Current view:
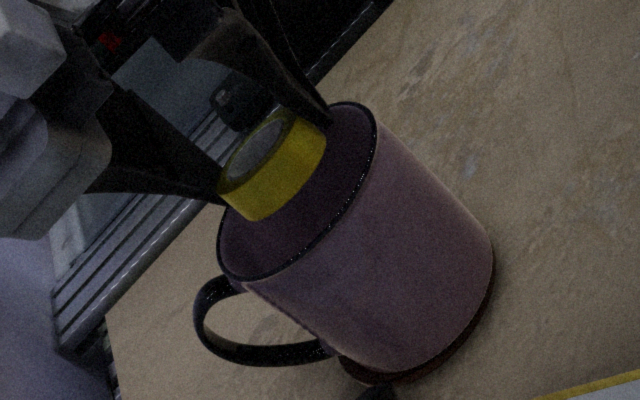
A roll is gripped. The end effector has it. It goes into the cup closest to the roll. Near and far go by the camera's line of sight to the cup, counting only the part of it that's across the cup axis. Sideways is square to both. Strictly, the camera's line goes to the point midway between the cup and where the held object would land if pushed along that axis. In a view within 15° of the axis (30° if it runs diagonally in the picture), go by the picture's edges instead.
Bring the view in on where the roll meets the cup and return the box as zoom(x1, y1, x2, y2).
zoom(150, 0, 490, 340)
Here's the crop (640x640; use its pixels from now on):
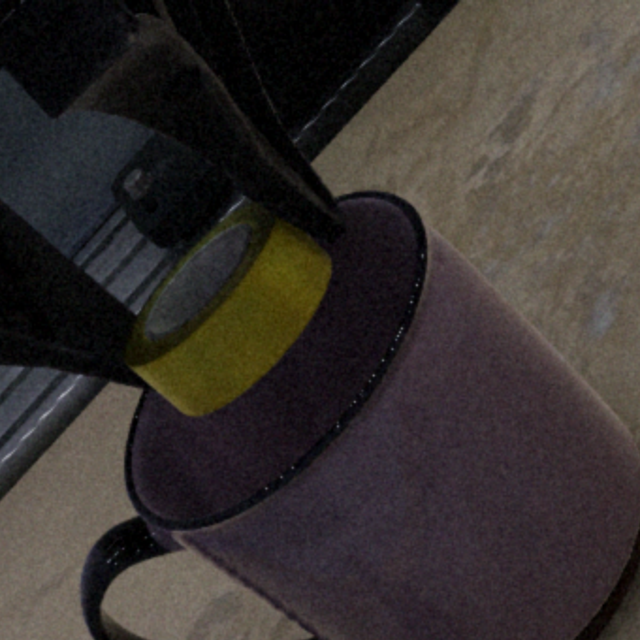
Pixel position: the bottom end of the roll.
(254, 333)
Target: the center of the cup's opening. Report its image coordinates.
(269, 355)
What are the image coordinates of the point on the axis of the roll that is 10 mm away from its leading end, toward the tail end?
(222, 303)
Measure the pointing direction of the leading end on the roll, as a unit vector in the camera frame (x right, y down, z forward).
[0.69, 0.63, 0.36]
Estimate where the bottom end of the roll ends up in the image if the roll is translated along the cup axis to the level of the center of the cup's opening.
(269, 345)
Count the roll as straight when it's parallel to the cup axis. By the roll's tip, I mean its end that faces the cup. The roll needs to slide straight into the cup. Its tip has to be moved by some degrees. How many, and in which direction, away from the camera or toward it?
7 degrees, away from the camera.
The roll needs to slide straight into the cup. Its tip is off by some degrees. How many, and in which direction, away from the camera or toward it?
7 degrees, toward the camera.
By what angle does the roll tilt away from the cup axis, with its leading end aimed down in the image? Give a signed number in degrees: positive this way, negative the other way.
2
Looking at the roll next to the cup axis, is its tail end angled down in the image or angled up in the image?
up
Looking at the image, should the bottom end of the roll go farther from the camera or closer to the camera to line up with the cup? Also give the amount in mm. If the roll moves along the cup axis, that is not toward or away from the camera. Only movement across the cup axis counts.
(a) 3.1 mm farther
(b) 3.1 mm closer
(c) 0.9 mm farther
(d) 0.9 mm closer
b
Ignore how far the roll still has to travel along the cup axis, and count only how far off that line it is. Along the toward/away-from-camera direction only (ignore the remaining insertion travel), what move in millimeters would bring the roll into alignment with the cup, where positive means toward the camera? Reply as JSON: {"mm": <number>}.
{"mm": 3.1}
